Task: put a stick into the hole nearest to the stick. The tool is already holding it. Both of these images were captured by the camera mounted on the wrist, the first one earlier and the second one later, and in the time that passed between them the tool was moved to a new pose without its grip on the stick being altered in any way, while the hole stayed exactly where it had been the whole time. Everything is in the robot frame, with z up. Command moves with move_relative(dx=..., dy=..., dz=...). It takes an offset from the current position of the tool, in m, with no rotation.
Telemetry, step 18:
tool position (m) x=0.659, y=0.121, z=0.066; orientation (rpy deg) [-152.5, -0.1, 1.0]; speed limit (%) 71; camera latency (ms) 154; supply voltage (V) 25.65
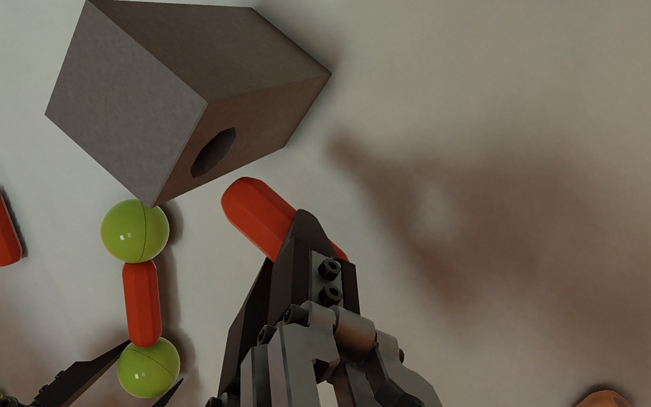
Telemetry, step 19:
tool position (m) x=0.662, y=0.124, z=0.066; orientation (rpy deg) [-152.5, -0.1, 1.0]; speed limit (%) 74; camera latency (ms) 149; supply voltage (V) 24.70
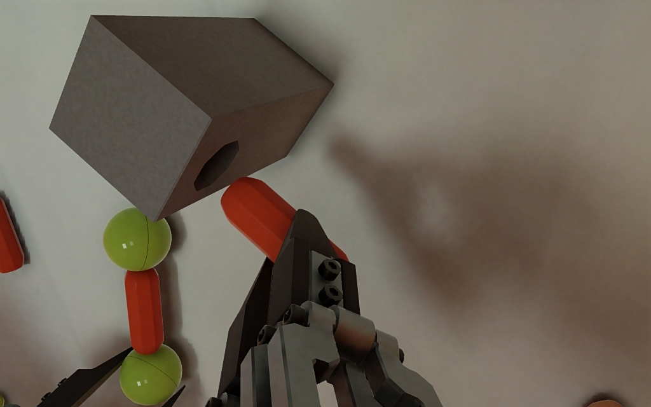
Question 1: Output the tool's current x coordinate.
0.662 m

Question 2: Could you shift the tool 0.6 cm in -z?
move_relative(dx=0.000, dy=0.000, dz=-0.006)

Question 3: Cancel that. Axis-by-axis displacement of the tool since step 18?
x=0.003, y=0.003, z=0.000
